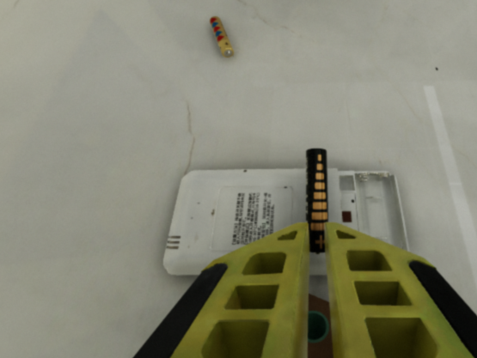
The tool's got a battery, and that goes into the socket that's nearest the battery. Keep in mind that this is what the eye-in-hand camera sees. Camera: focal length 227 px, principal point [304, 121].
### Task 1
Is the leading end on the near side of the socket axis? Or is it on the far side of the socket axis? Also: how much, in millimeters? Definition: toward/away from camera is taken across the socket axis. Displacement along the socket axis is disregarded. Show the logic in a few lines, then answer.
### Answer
Leading end at [317, 253], socket at [313, 325]
Gap along the axis ≈ 29.2 mm
Pushed straight in, it lands at [318, 314]
Its miss has a component of 10.9 px to the far side
Scale that way ≈ 2.29 px/mm
Offset = 10.9 / 2.29 = 4.8 mm
So: Far side, 4.8 mm

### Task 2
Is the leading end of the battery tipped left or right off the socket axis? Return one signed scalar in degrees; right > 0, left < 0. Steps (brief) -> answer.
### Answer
Leading end at [317, 253]
30 mm back along its center line: [316, 180]
If it were straight, that would be at [316, 185]
The difference has a component of 0.9 px right
At about 2.28 px/mm, that's 0.9 / 2.28 = 0.4 mm
Its rear end leans asin(0.4 / 30) = 1° that way, so its leading end points left
So: -1

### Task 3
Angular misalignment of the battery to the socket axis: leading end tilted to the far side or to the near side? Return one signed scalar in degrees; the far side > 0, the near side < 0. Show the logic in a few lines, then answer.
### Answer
If it were straight, the battery would be seen about 53° from end-on
It's seen about 78° from end-on
Its rear end leans 78 - 53 = 25° to the far side, so its leading end points to the near side
So: -25

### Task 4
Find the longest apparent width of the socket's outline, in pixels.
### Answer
27 px

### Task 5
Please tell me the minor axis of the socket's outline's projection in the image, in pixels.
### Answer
26 px

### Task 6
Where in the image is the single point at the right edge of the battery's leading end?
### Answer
[329, 253]

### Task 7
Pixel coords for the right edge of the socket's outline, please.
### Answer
[326, 325]

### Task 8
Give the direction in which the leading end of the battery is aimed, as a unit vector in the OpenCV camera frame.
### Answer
[-0.01, 0.95, -0.31]
